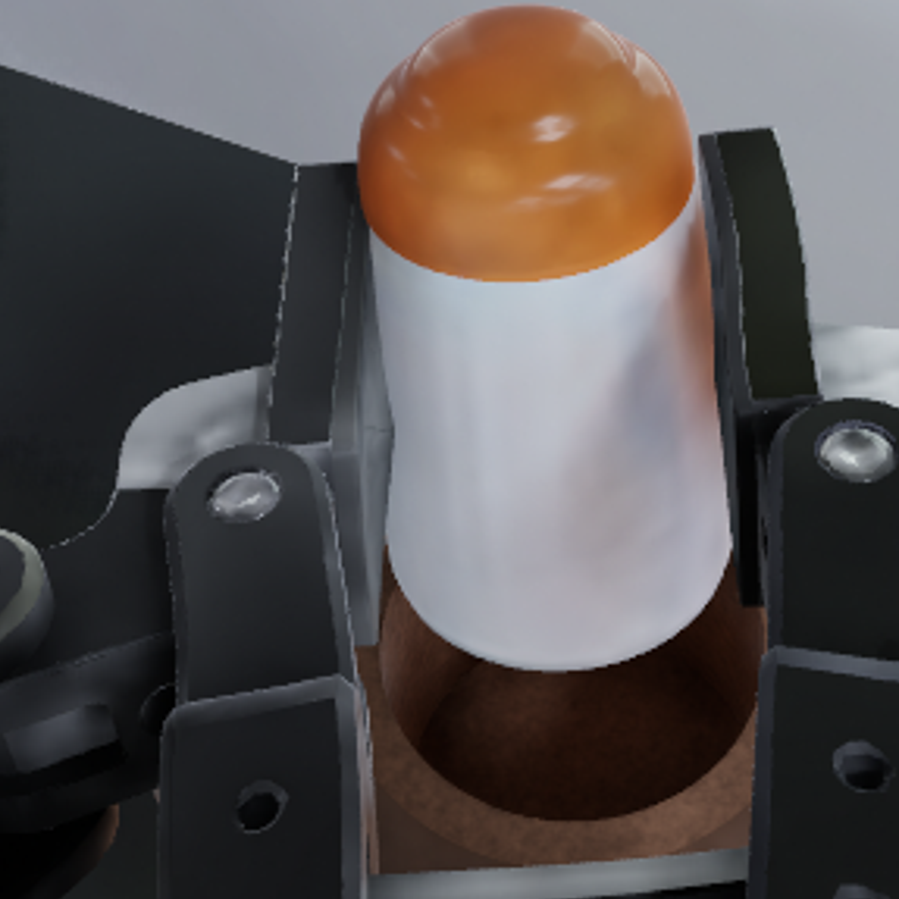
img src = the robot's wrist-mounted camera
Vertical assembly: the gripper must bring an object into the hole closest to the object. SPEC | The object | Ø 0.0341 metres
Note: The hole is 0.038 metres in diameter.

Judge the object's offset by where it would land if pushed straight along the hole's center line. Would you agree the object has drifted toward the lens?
No
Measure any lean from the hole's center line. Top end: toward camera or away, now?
away
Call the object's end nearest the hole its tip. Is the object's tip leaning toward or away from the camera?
It's leaning toward the camera.
